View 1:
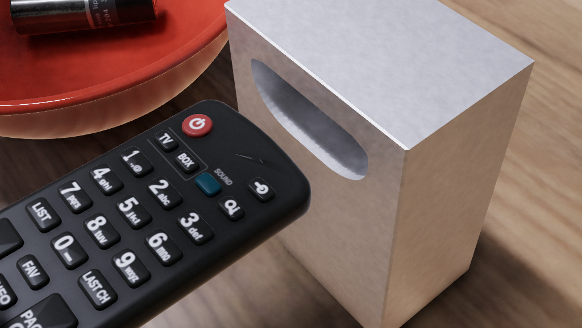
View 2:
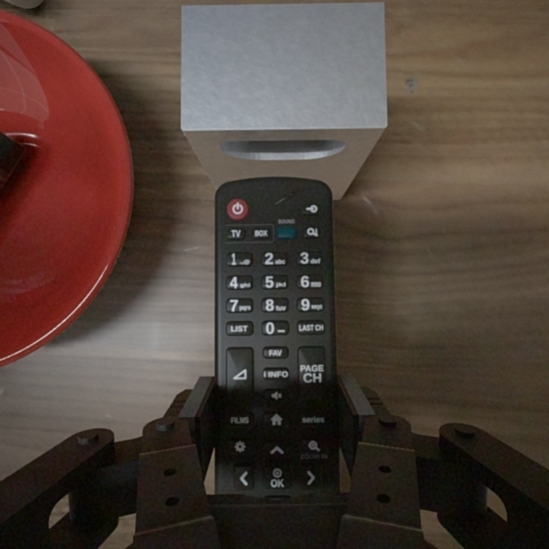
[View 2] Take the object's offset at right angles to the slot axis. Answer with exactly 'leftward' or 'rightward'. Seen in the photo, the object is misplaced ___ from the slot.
leftward

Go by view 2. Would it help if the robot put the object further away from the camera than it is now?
No
